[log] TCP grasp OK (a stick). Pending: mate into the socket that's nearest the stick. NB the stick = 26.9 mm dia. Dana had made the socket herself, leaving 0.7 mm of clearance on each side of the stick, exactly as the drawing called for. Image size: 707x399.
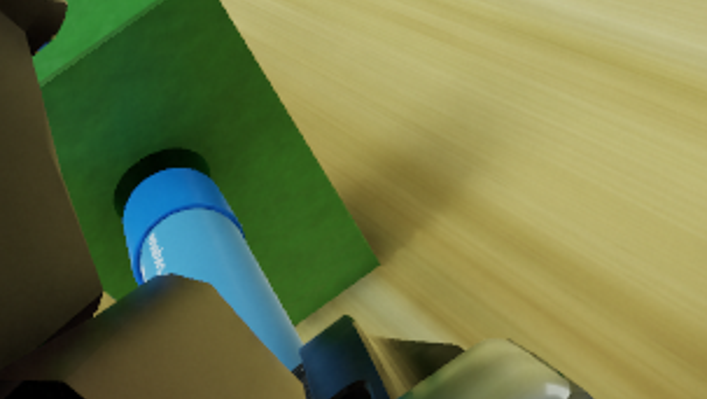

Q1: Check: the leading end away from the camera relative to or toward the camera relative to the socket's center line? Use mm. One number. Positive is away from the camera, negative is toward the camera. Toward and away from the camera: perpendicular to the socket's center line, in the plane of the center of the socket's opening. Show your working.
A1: Leading end at (173,214), socket at (163,189)
Gap along the axis ≈ 12.2 mm
Pushed straight in, it lands at (159,183)
Its miss has a component of 6.5 px toward the camera
Scale that way ≈ 2.58 px/mm
Offset = 6.5 / 2.58 = 2.5 mm
Answer: -2.5

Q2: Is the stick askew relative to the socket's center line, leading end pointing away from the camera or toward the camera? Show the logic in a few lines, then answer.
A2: If it were straight, the stick would be seen about 48° from end-on
It's seen about 30° from end-on
Its back end leans 48 - 30 = 18° toward the camera, so its leading end points away from the camera
Answer: away

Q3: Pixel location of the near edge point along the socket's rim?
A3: (146,154)

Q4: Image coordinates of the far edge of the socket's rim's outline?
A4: (178,220)

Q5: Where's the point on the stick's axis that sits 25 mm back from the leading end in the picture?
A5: (194,267)

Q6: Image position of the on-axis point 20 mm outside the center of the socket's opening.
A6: (188,241)

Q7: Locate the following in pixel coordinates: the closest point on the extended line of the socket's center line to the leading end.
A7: (177,219)
